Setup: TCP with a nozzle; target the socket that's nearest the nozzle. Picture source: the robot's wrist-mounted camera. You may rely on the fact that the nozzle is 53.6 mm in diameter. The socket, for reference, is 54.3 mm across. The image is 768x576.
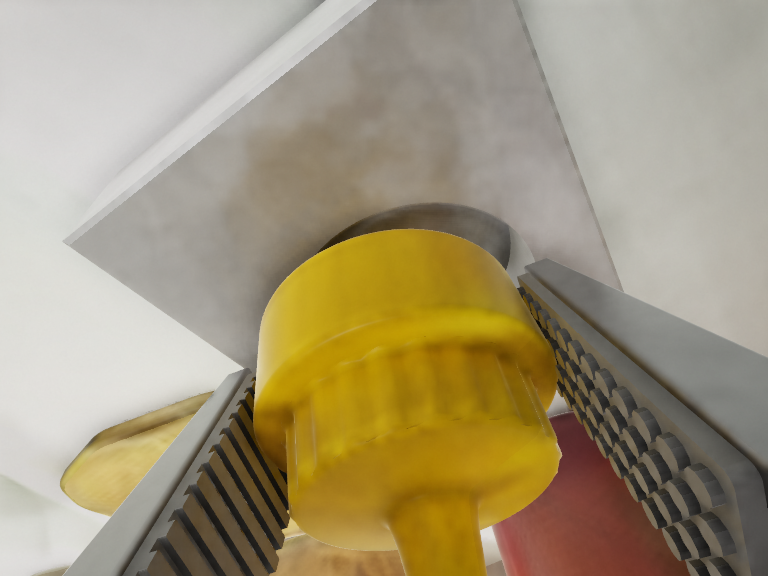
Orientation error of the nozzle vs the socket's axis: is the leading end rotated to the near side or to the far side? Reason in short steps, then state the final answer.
If it were straight, the nozzle would be seen about 46° from end-on
It's seen about 48° from end-on
Its back end leans 48 - 46 = 2° to the far side, so its leading end points to the near side
Answer: near side
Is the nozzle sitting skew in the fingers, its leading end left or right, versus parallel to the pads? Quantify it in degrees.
0°
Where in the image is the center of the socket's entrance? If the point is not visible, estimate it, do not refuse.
[417, 314]
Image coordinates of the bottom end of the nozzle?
[391, 335]
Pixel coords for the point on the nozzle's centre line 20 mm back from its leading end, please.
[411, 418]
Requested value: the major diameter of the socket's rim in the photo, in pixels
251 px
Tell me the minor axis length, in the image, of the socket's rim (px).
184 px
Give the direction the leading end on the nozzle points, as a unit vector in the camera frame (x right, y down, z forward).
[-0.16, -0.65, 0.75]
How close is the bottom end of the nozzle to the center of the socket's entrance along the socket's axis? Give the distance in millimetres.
5.1 mm
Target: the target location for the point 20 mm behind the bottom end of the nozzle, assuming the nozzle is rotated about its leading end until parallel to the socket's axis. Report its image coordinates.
[408, 415]
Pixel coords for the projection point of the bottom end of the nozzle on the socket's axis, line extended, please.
[422, 330]
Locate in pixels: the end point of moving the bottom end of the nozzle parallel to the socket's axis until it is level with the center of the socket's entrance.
[388, 319]
